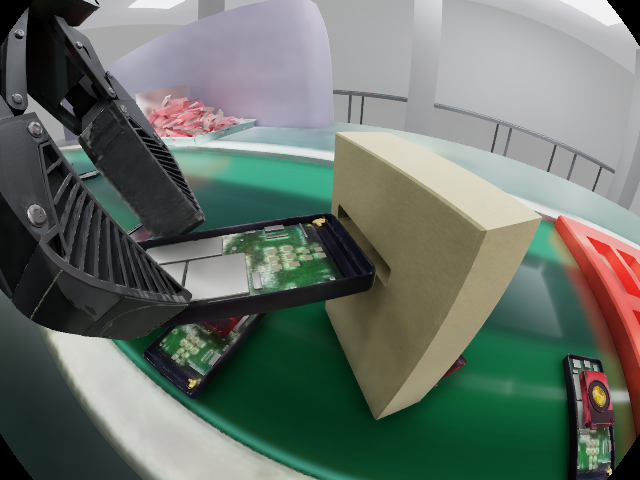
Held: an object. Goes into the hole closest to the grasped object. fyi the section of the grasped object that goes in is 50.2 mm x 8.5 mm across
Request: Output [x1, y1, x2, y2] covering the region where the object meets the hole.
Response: [100, 110, 470, 480]
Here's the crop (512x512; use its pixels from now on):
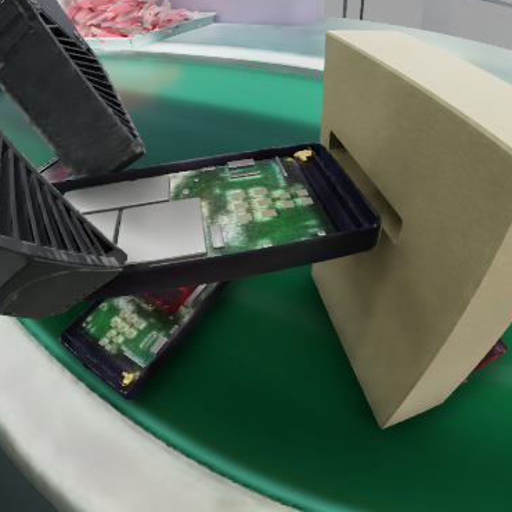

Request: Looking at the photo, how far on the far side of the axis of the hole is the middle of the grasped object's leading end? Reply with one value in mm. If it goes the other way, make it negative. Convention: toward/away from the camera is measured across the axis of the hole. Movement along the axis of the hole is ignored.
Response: 2

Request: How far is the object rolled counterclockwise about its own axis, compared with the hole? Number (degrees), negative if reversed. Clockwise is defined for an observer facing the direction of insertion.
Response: 3.2

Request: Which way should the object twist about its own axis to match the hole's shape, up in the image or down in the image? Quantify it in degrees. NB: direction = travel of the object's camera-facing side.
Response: 3.2° down

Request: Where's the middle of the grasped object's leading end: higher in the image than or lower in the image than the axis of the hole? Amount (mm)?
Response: 2 mm lower

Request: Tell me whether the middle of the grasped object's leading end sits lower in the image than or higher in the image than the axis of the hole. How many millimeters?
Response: 2 mm lower
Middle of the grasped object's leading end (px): (348, 186)
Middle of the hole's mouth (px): (359, 179)
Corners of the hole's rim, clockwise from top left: (330, 129), (403, 220), (396, 246), (328, 151)
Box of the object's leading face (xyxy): [322, 143, 384, 242]
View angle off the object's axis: 68.4°
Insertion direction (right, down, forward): [0.95, -0.15, 0.26]
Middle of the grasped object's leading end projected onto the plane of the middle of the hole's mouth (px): (357, 185)
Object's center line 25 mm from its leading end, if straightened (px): (268, 200)
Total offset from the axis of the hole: 2 mm
